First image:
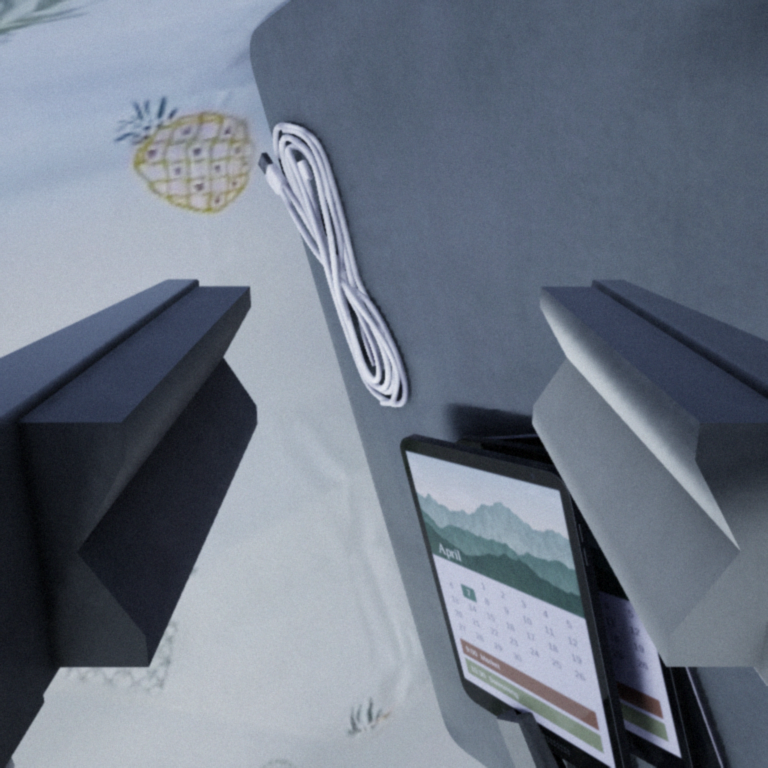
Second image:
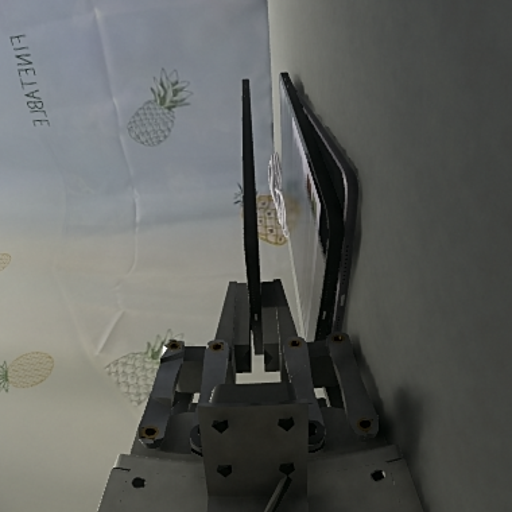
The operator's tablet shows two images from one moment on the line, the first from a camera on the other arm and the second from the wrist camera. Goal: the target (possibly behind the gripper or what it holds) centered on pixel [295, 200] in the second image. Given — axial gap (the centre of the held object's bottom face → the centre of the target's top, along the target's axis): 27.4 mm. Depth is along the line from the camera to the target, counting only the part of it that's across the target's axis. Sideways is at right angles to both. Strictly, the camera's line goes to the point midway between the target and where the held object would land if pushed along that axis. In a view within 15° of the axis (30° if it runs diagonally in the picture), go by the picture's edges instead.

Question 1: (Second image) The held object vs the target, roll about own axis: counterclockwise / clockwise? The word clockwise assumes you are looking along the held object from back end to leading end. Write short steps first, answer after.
Across its leading end, its midline runs from [252, 127] to [259, 259]
Matched to the target, that would run from [252, 125] to [259, 262]
So it's rolled about 3° clockwise
=> clockwise
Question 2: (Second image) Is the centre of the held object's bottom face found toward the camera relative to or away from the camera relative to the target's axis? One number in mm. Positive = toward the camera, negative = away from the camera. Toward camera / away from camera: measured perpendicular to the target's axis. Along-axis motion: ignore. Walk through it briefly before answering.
The second image: leading end at [256, 204], target at [295, 200]
The first image: leading end at [513, 601], target at [564, 600]
Let g be the gap along the axis, d the offset away from the second image's camera, and s the offset downward in the second image
s ≈ 0.6 mm
In the second image it looks 29.1 mm out along the axis: 0.99 g + 0.11 d = 29.1
In the first image it looks -16.5 mm across the axis (down is positive): -1.0 d - 0.01 s = -16.5
Solving: g = 27.6 mm, d = 16.5 mm
=> -16.5
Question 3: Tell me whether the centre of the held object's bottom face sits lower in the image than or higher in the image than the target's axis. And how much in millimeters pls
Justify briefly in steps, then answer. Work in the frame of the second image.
Leading end at [256, 204], target at [295, 200]
Gap along the axis ≈ 27.4 mm
Pushed straight on, it lands at [292, 201]
Its miss has a component of 0.8 px down in the image
Scale that way ≈ 1.36 px/mm
Offset = 0.8 / 1.36 = 0.6 mm
=> lower, 0.6 mm
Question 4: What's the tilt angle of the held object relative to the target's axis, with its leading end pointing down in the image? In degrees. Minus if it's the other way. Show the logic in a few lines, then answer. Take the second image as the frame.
Leading end at [256, 204]
10 mm back along its center line: [243, 204]
If it were straight, that would be at [243, 205]
The difference has a component of 0.2 px up in the image
At about 1.32 px/mm, that's 0.2 / 1.32 = 0.2 mm
Its back end leans asin(0.2 / 10) = 1° that way, so its leading end points down in the image
=> +1
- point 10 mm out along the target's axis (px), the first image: [553, 609]
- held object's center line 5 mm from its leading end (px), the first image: [507, 605]
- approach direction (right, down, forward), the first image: [0.78, -0.36, 0.50]
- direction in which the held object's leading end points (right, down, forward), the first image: [0.78, -0.35, 0.52]
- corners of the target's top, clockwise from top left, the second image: [278, 68], [330, 222], [309, 367], [282, 192]
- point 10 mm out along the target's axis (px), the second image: [281, 201]
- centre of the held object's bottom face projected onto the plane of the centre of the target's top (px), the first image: [546, 577]
